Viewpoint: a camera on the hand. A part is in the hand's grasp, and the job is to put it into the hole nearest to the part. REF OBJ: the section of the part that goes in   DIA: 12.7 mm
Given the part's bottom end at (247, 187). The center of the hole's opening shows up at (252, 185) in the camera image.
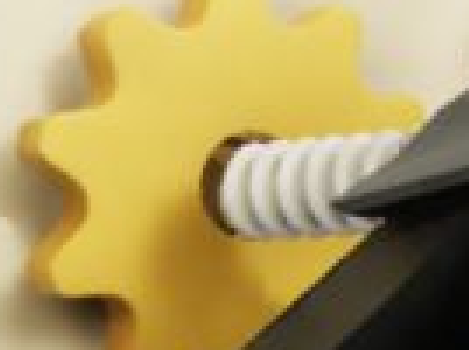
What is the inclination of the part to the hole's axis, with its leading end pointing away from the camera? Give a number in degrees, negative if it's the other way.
-23
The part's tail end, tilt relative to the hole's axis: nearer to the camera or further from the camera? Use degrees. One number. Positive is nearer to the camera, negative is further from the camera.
-23
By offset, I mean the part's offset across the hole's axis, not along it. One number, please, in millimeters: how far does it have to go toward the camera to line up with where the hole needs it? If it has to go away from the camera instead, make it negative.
-4 mm
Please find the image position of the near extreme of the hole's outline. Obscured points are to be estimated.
(200, 187)
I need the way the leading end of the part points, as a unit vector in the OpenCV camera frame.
[-0.86, 0.07, 0.50]
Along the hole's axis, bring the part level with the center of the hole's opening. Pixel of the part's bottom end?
(222, 188)
